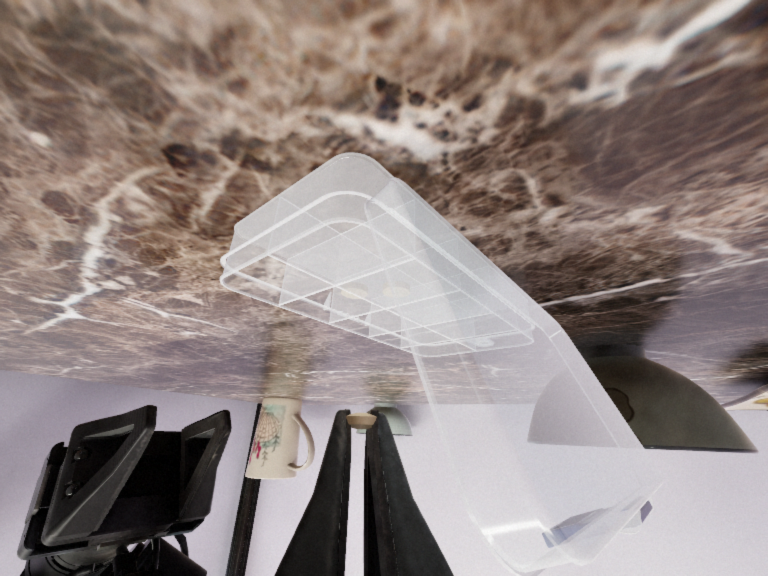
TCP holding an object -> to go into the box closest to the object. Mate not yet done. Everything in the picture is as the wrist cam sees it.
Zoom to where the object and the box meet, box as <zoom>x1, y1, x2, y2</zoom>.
<zoom>220, 210, 450, 440</zoom>
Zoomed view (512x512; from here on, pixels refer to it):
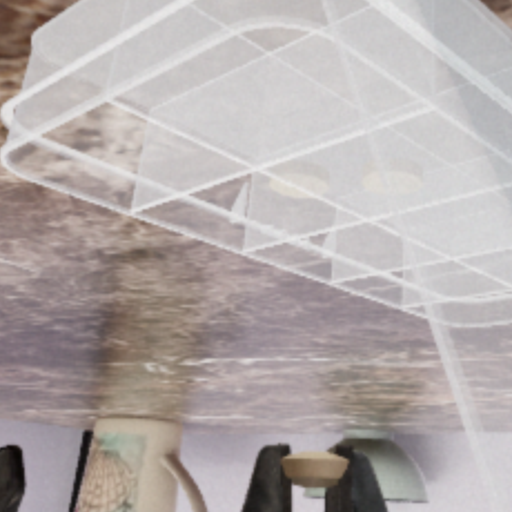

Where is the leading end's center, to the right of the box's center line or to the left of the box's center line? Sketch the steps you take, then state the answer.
Leading end at [315, 450], box at [347, 255]
Gap along the axis ≈ 35.1 mm
Pushed straight in, it lands at [327, 250]
Its miss has a component of 20.1 px to the left
Scale that way ≈ 5.32 px/mm
Offset = 20.1 / 5.32 = 3.8 mm
=> left

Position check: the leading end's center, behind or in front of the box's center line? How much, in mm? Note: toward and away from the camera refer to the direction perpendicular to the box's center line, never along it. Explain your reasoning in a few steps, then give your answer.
Leading end at [315, 450], box at [347, 255]
Gap along the axis ≈ 35.1 mm
Pushed straight in, it lands at [327, 250]
Its miss has a component of 4.0 px toward the viewer
Scale that way ≈ 1.64 px/mm
Offset = 4.0 / 1.64 = 2.4 mm
=> in front, 2.4 mm
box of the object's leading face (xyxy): [279, 448, 350, 453]
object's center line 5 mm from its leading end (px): [313, 483]
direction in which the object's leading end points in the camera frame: [0.02, -0.92, 0.40]
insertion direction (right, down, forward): [0.04, -0.91, 0.41]
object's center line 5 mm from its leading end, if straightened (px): [313, 483]
